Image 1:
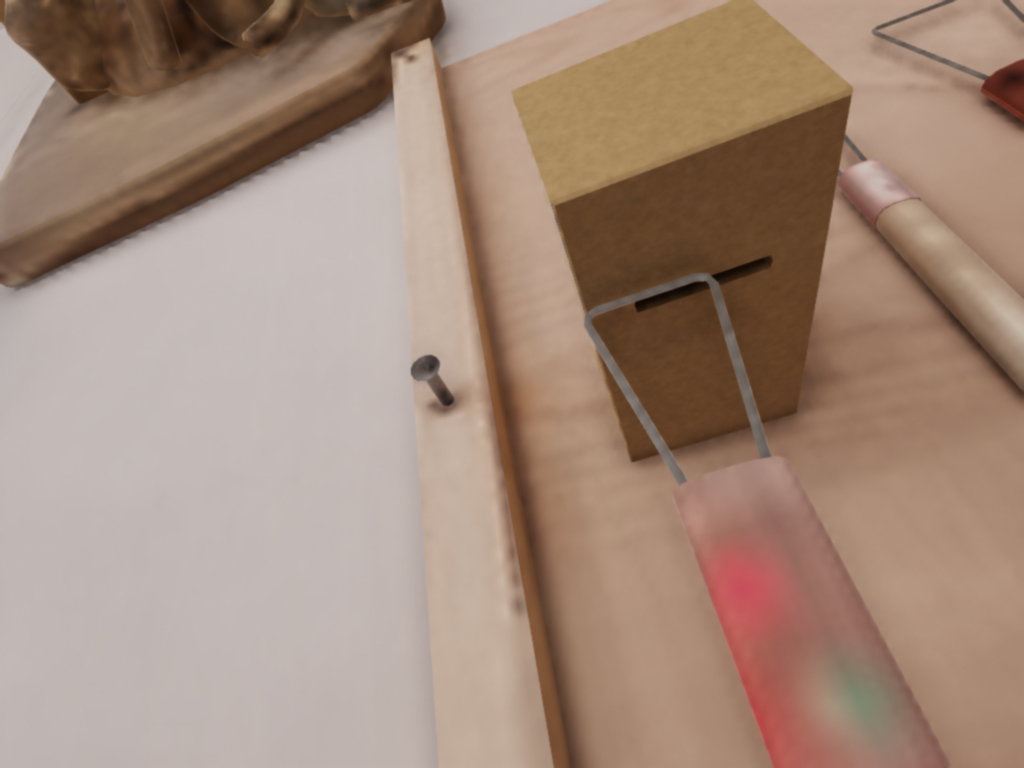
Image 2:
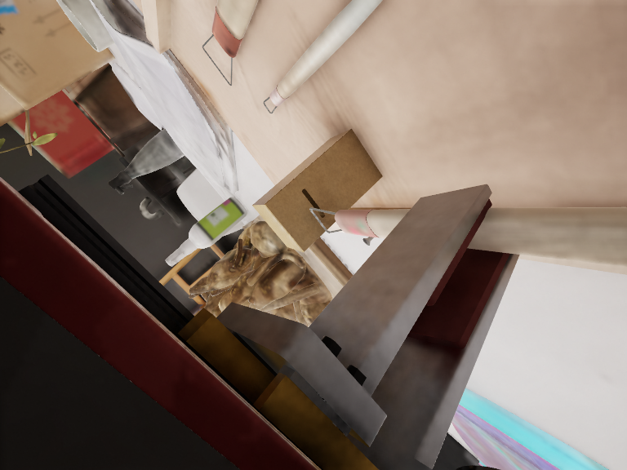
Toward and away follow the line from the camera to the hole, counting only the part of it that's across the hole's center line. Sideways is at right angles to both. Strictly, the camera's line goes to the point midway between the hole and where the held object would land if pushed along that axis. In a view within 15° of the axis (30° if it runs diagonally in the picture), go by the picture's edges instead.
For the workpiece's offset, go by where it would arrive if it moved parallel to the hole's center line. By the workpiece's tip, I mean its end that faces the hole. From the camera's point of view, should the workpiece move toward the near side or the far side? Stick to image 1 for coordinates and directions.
Toward the far side.

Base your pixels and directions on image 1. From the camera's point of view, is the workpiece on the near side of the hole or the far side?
The near side.

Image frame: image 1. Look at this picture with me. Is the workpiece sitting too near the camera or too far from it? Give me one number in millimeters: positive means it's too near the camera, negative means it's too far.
+7.4 mm

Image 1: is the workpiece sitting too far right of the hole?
no

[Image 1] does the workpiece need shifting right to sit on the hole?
yes

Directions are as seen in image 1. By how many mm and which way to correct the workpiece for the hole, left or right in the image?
8.8 mm right
